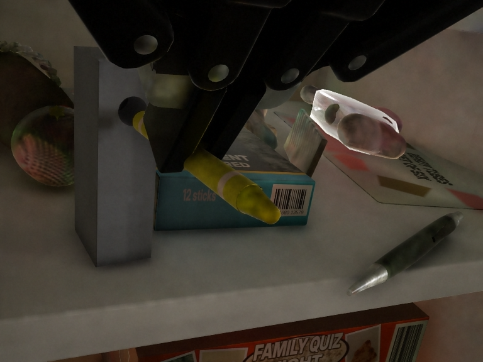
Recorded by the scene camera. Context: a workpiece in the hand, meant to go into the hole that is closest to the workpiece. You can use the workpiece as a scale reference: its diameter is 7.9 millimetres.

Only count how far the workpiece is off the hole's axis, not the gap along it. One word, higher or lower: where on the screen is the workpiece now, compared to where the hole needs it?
lower

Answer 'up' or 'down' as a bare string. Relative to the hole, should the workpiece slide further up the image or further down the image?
up

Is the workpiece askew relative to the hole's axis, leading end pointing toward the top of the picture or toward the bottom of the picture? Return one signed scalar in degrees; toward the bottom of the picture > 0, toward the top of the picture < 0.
0

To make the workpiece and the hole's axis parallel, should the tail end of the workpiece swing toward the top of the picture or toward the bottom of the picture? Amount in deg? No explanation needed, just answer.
0 degrees

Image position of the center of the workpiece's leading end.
[141, 120]

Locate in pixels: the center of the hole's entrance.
[133, 111]

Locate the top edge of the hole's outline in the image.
[131, 96]

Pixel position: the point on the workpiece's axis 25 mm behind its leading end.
[168, 139]

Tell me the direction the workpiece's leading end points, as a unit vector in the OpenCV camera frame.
[-0.51, -0.35, 0.79]

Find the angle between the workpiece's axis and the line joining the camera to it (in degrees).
25

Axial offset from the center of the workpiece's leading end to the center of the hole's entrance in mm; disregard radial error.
6.8 mm

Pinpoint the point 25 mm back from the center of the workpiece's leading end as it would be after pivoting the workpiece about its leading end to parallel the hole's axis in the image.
[168, 140]

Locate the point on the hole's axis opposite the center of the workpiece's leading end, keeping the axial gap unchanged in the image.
[139, 115]

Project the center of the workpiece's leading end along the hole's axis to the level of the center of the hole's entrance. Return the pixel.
[135, 115]

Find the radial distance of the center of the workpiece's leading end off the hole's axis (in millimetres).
1.8
